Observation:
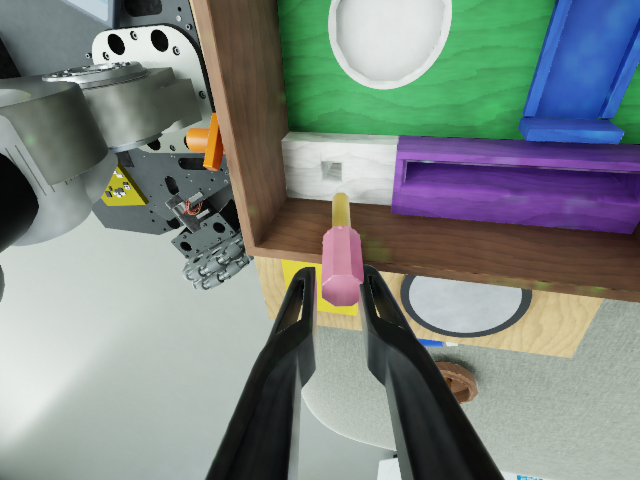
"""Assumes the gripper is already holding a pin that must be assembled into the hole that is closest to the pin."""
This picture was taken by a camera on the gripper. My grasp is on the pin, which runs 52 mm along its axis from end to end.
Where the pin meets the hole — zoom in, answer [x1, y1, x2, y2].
[270, 130, 390, 250]
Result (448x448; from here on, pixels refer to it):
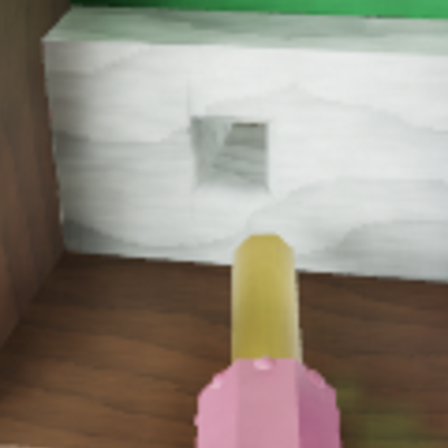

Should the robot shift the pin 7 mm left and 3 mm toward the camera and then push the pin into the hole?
No. Swing the pin's back end 10.2° left and 5.0° away from the camera, pivoting on its leading end. Then make that move, and slide it straight in.
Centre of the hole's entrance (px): (233, 158)
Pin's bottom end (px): (263, 246)
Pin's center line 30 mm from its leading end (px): (267, 417)
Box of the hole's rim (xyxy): [193, 118, 271, 196]
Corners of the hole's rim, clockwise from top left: (193, 118), (271, 123), (271, 196), (196, 191)
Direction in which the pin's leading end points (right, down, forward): [0.04, -0.58, 0.82]
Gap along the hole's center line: 9 mm
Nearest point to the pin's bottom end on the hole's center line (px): (215, 194)
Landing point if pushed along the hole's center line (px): (278, 207)
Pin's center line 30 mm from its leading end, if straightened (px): (196, 418)
